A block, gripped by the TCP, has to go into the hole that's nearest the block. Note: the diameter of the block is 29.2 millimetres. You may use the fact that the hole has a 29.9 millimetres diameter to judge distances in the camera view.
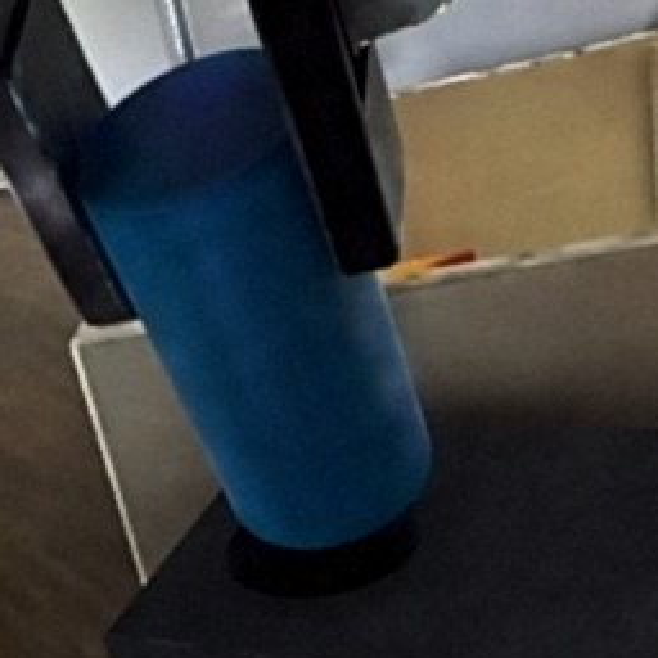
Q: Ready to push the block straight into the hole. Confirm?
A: Not yet. Tilt the block's top 7° to the right and 16° away from the viewer, pivoting on its bottom. Move the block 2.9 mm to the left and 3.0 mm away from the viewer. Then slide it straight in.
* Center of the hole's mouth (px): (322,539)
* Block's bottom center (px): (328,471)
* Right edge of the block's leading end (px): (430,440)
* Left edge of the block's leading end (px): (231,501)
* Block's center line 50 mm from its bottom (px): (217,194)
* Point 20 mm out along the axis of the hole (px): (297,424)
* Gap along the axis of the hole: 13.0 mm
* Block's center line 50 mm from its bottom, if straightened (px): (257,130)
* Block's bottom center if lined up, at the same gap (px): (306,466)
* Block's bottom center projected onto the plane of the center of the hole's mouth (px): (344,546)
